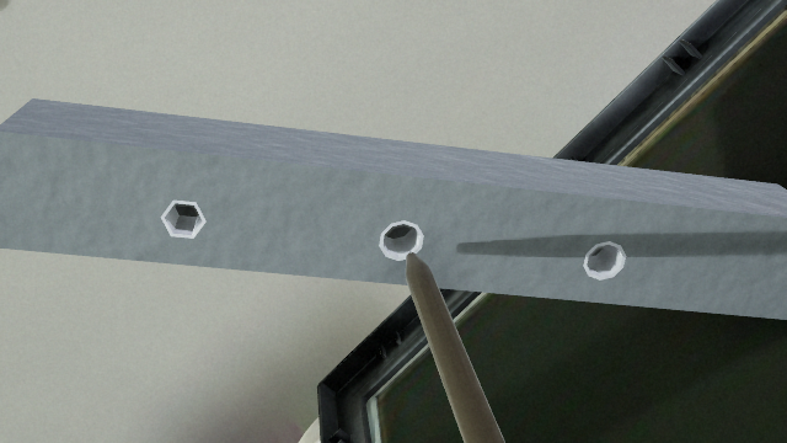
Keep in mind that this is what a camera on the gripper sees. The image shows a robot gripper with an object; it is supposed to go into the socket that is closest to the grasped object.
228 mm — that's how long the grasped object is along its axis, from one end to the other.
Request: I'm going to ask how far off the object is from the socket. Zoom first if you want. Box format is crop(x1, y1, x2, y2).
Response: crop(340, 190, 470, 320)
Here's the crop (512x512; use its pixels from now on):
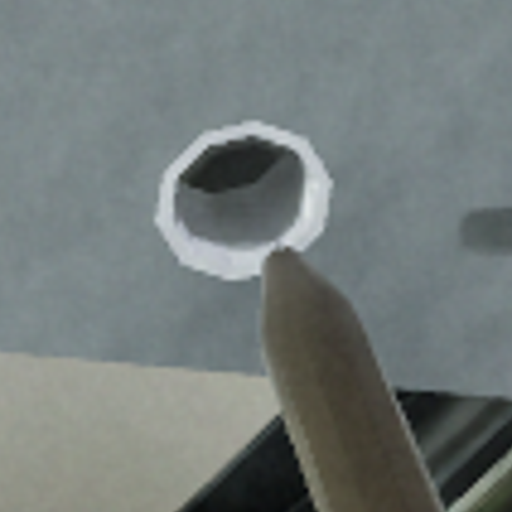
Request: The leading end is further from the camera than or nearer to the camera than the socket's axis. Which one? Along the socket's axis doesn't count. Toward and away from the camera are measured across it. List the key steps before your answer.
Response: Leading end at (283, 267), socket at (243, 201)
Gap along the axis ≈ 4.8 mm
Pushed straight in, it lands at (272, 233)
Its miss has a component of 38.7 px further from the camera
Scale that way ≈ 17.15 px/mm
Offset = 38.7 / 17.15 = 2.3 mm
Answer: further
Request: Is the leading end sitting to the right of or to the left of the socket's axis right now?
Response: right
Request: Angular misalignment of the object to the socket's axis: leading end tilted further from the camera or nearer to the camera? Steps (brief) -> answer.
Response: If it were straight, the object would be seen about 24° from end-on
It's seen about 26° from end-on
Its back end leans 26 - 24 = 2° further from the camera, so its leading end points nearer to the camera
Answer: nearer
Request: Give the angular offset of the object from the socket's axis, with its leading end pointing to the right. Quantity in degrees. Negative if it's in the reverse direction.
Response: -2
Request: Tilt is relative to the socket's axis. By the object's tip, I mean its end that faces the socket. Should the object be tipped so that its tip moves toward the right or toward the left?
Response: Its tip should move toward the right.
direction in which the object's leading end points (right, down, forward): [-0.15, -0.37, 0.92]
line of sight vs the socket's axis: 22 degrees
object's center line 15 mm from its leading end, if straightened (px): (321, 384)
